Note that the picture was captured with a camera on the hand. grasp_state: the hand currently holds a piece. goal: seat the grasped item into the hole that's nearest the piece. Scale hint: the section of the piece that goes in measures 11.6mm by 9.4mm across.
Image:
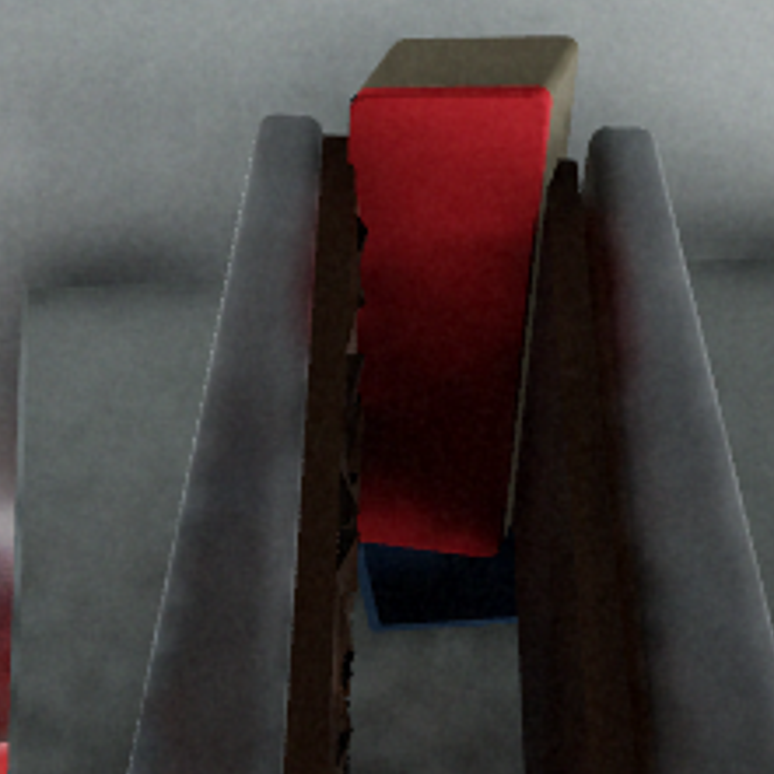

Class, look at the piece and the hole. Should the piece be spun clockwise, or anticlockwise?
anticlockwise
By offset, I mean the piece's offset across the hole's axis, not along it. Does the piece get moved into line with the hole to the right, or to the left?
right
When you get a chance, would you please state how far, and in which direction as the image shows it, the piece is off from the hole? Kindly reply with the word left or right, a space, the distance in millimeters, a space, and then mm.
left 2.1 mm
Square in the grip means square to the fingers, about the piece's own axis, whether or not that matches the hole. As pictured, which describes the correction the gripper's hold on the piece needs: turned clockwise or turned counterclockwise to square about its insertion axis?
It needs to be turned counterclockwise.
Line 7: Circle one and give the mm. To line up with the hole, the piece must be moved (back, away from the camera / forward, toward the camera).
Back, away from the camera, 5.2 mm
